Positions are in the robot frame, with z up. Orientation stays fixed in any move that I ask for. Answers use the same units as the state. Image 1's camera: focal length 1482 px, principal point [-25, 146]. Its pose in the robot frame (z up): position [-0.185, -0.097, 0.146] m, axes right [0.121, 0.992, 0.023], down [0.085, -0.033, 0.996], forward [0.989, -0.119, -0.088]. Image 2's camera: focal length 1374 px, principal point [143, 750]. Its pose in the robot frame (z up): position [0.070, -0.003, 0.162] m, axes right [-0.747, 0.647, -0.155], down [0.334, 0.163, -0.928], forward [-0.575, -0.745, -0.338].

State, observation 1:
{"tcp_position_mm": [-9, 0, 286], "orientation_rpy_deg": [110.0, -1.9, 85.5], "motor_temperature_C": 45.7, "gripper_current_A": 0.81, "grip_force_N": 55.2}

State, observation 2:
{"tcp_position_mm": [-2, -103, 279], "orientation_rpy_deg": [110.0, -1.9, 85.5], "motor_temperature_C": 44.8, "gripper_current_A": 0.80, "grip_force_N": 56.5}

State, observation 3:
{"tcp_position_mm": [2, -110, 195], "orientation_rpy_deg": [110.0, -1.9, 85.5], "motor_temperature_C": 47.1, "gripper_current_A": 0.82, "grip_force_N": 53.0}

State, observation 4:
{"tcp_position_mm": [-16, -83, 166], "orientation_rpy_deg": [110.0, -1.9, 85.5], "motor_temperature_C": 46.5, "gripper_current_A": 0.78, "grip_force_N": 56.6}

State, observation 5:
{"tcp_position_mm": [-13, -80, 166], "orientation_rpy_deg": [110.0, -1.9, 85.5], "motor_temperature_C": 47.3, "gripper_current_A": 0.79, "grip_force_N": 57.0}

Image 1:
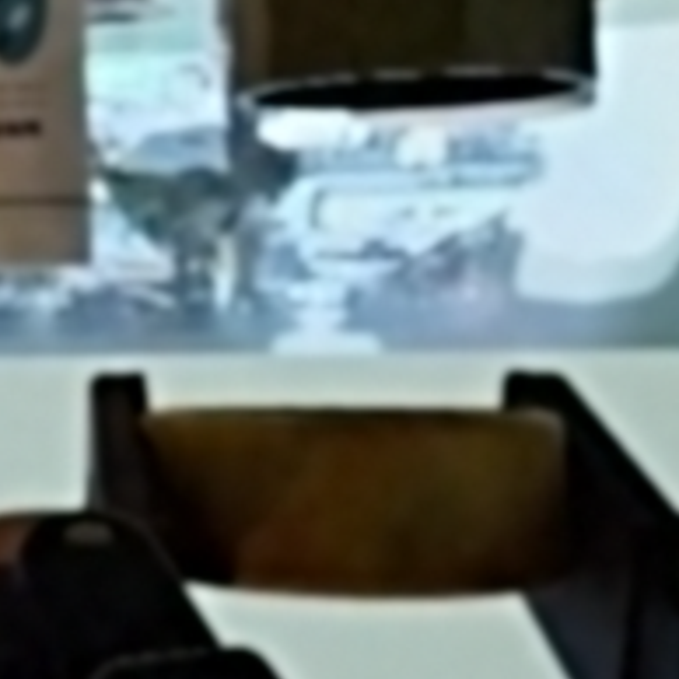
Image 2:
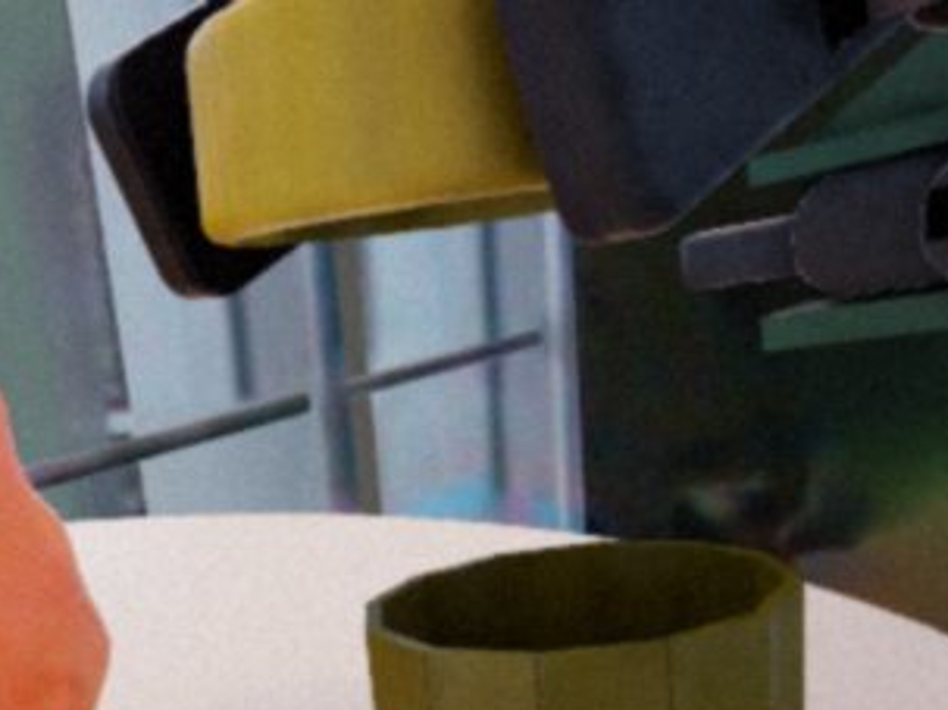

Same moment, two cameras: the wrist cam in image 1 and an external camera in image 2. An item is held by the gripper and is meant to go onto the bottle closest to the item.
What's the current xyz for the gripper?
[-13, -80, 166]
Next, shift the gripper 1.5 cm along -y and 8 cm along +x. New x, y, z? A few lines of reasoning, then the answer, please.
Now at [-13, -80, 166]
Move by [80, -15, 0]
x: -13 + 80 = 67
y: -80 - 15 = -95
z: 166 + 0 = 166
Answer: [67, -95, 166]
